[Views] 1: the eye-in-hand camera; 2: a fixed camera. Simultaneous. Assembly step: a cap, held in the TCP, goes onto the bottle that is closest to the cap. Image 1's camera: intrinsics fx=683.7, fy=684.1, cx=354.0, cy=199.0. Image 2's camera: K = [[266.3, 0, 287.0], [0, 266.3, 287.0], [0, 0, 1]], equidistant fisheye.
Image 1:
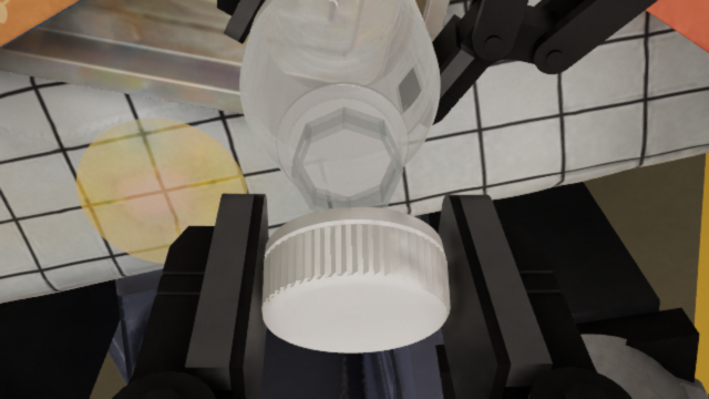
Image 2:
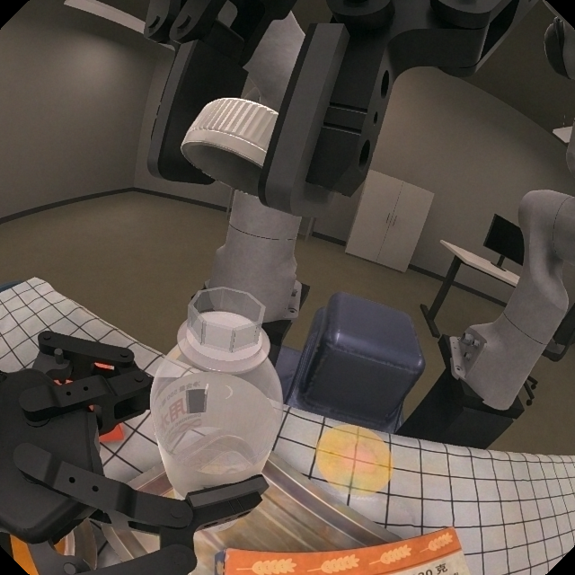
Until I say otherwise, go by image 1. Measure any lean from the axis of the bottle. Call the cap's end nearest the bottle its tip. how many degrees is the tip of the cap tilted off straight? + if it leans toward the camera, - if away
+26.1°
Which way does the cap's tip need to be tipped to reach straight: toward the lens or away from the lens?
Away from the lens, by 26.1°.
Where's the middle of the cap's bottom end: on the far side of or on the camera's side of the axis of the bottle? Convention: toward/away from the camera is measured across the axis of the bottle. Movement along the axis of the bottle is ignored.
Camera's side
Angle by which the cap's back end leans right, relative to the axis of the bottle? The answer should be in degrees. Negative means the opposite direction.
-1.5
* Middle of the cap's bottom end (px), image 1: (354, 252)
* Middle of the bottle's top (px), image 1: (347, 173)
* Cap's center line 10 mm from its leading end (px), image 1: (355, 309)
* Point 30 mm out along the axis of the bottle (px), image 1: (352, 253)
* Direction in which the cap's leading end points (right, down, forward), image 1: [-0.02, -0.84, 0.54]
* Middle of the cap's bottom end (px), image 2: (235, 174)
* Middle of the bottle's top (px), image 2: (227, 306)
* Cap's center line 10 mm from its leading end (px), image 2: (253, 140)
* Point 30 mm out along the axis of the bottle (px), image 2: (243, 209)
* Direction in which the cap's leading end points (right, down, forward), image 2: [-0.41, 0.91, 0.02]
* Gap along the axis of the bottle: 39.1 mm
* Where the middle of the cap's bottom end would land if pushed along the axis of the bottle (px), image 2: (213, 314)
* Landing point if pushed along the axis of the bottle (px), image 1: (348, 146)
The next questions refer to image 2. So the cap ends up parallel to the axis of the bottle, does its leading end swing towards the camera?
No
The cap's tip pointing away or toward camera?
toward
